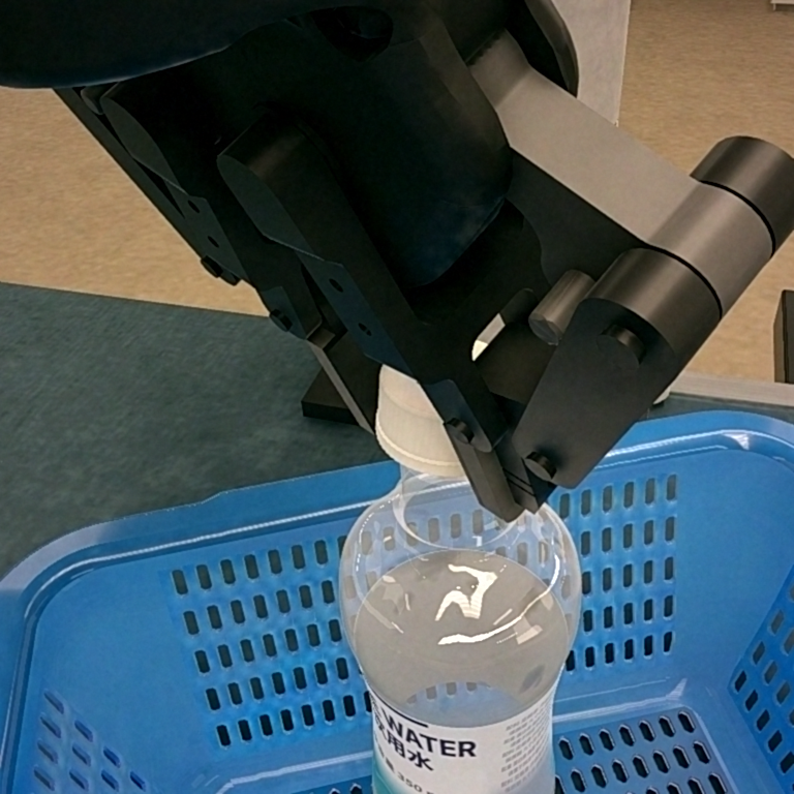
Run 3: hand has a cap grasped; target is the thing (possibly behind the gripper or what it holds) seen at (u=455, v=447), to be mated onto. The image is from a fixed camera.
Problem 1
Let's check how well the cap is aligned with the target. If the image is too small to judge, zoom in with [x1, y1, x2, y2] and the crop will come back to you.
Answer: [350, 310, 570, 530]
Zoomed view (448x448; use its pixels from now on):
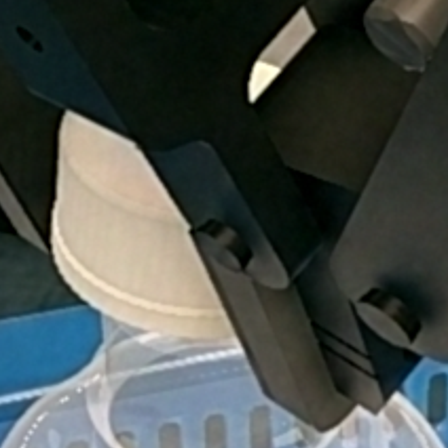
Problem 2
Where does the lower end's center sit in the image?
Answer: (197, 242)
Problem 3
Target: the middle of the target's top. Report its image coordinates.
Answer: (215, 279)
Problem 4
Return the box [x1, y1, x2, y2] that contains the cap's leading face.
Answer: [52, 157, 344, 339]
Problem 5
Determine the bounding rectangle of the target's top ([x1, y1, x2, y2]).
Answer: [100, 205, 331, 360]
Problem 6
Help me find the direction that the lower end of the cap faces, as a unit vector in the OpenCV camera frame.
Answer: [-0.02, 0.80, 0.60]
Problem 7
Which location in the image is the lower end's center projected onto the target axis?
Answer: (214, 231)
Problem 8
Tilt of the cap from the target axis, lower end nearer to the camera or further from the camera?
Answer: Nearer
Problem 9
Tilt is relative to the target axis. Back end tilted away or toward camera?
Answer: away
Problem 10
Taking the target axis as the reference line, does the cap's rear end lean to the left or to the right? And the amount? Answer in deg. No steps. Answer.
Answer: Right, 4 degrees
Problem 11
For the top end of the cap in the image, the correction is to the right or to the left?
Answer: left
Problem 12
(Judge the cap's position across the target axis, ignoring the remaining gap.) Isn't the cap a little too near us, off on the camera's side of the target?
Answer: Yes
